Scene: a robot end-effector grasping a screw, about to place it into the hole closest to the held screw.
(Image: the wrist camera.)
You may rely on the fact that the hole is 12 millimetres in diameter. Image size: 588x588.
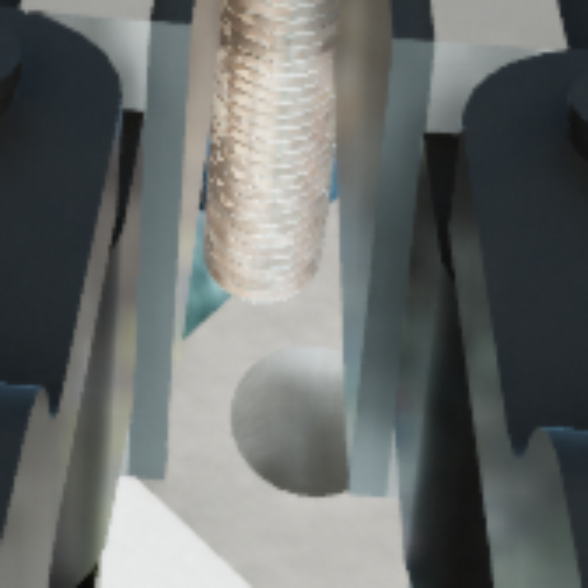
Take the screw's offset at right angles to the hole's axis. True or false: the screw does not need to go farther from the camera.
False
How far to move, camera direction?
2 mm away from the camera.
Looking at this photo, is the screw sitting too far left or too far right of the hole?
It's sitting too far left.
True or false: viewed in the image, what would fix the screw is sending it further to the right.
True
